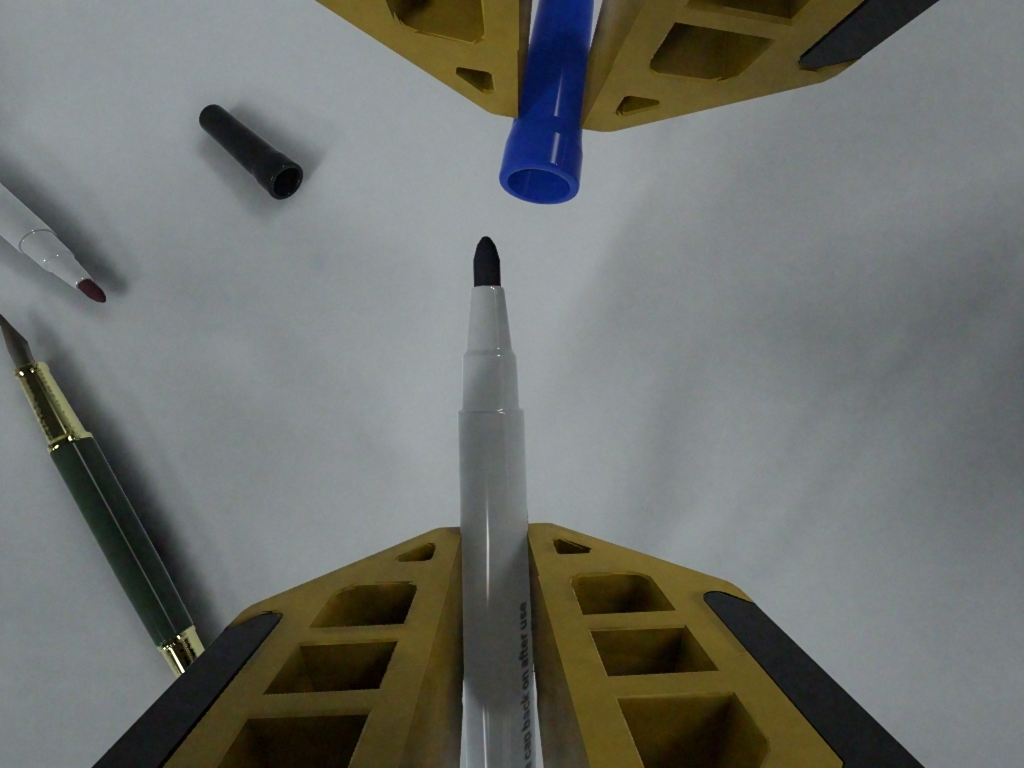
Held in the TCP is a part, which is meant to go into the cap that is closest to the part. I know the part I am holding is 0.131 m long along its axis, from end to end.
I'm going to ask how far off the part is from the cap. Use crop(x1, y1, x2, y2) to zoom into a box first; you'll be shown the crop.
crop(280, 80, 570, 370)
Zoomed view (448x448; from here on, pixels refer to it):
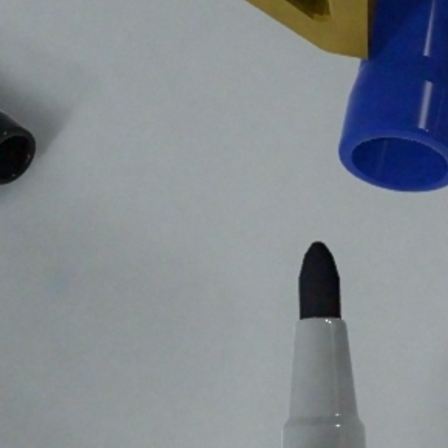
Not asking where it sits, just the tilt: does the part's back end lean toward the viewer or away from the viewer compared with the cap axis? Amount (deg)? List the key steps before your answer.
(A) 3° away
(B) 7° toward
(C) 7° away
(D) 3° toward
If it were straight, the part would be seen about 69° from end-on
It's seen about 76° from end-on
Its back end leans 76 - 69 = 7° away from the viewer, so its leading end points toward the viewer
Answer: C
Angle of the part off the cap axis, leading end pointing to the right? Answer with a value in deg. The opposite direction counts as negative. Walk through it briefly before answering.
Leading end at [318, 242]
20 mm back along its center line: [323, 426]
If it were straight, that would be at [289, 422]
The difference has a component of 34.1 px to the right
At about 9.3 px/mm, that's 34.1 / 9.3 = 3.7 mm
Its back end leans asin(3.7 / 20) = 11° that way, so its leading end points to the left
Answer: -11
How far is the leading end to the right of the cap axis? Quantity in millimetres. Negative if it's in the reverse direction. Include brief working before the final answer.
Leading end at [318, 242], cap at [399, 164]
Gap along the axis ≈ 10.4 mm
Pushed straight in, it lands at [332, 151]
Its miss has a component of 68.1 px to the left
Scale that way ≈ 9.08 px/mm
Offset = 68.1 / 9.08 = 7.5 mm
Answer: -7.5
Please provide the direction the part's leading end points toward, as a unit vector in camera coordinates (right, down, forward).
[-0.03, -1.00, -0.04]
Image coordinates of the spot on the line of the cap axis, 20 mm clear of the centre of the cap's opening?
[373, 339]
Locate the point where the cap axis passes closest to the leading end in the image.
[385, 254]
